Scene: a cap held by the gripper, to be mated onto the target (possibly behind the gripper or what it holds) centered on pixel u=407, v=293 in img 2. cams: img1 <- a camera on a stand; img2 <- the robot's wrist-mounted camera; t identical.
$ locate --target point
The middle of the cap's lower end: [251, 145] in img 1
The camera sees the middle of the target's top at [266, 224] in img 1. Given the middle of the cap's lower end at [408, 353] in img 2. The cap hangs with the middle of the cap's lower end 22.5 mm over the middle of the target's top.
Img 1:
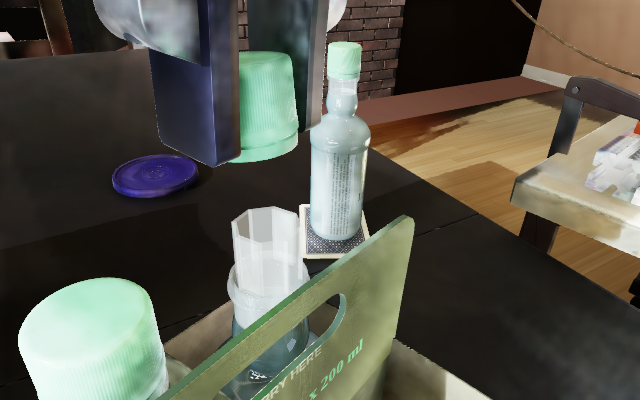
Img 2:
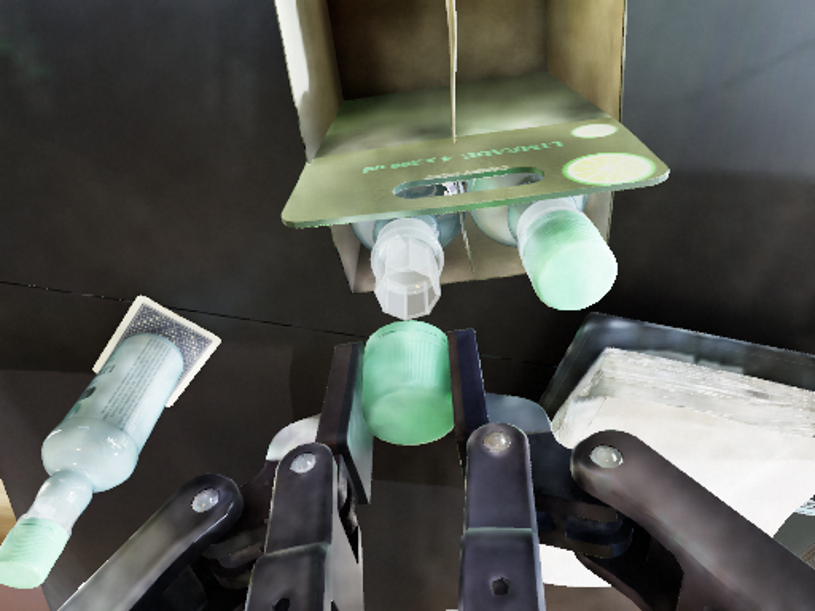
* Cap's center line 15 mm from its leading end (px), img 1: [244, 89]
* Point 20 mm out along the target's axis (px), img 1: [264, 161]
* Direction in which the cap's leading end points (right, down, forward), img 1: [0.06, 0.89, 0.44]
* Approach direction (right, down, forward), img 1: [-0.03, 0.86, 0.50]
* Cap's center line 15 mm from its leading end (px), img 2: [410, 394]
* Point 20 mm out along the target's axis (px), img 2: [408, 331]
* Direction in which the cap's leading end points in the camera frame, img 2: [-0.03, -0.64, 0.77]
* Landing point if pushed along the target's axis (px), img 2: [407, 308]
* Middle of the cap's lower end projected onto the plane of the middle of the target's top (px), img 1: [255, 216]
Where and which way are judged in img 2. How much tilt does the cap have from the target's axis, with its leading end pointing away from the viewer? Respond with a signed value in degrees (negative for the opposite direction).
-6.1
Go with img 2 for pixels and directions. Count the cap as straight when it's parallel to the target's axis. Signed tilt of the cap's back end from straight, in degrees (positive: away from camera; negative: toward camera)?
+6.1°
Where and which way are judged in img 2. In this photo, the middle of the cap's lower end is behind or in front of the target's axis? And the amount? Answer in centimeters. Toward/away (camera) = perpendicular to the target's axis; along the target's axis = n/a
0.56 cm behind
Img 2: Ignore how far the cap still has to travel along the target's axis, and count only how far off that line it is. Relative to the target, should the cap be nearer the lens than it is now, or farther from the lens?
Nearer
